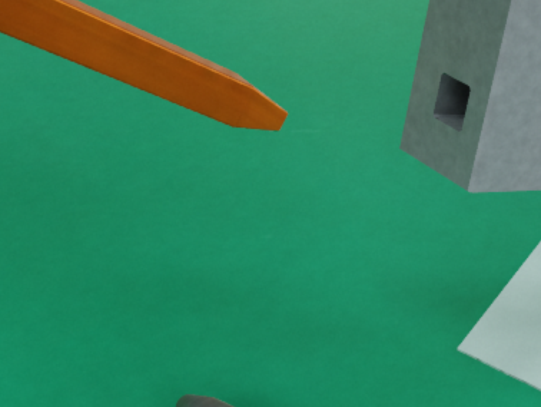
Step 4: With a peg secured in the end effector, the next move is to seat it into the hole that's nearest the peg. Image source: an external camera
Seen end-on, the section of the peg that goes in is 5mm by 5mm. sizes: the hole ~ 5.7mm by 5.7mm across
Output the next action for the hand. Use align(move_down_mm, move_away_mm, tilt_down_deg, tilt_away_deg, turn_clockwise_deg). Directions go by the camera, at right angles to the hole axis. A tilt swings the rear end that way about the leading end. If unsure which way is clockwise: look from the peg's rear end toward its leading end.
align(-2.7, -8.1, 20, 4, -1)
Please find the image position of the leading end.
(280, 119)
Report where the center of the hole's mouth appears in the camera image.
(451, 102)
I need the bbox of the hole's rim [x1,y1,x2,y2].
[432, 71, 471, 132]
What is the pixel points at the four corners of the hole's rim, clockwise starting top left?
(442, 71), (471, 87), (460, 132), (432, 116)
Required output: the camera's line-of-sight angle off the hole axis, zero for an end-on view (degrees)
51 degrees
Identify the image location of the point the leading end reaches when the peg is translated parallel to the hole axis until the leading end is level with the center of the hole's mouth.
(410, 123)
